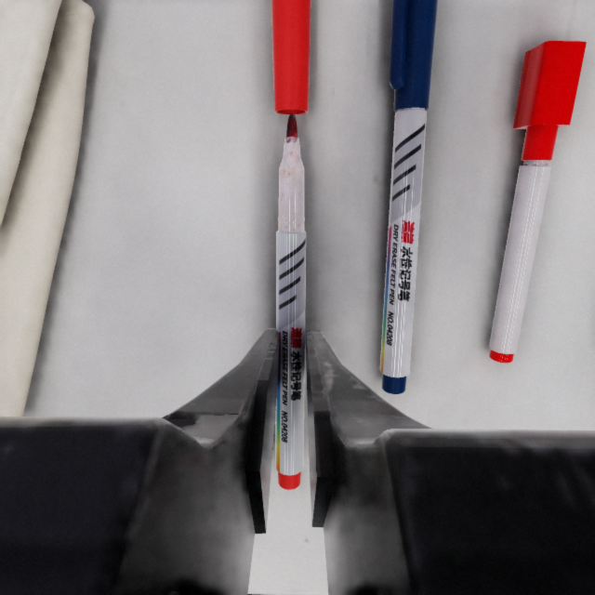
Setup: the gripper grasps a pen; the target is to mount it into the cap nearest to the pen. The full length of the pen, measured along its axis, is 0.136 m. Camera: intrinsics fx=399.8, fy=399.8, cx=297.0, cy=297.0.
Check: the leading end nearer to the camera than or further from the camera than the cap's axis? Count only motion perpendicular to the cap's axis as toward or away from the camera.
nearer

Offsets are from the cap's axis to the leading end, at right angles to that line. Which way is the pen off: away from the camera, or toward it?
toward

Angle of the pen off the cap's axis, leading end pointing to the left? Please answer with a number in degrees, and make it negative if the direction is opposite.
-1

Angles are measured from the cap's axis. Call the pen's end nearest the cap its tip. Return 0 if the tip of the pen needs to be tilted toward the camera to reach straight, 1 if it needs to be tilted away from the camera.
0

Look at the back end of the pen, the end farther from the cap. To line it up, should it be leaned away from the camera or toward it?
Away

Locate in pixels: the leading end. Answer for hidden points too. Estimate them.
[292, 114]

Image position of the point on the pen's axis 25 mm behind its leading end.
[291, 196]

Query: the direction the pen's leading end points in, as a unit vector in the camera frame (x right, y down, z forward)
[0.01, -0.96, -0.26]

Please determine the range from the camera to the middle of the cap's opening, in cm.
14.2 cm

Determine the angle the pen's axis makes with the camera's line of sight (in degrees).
81°

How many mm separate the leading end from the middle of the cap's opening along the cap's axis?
1.2 mm

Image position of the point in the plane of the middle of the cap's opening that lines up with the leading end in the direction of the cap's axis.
[292, 110]

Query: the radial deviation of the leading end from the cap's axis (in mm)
4.3 mm
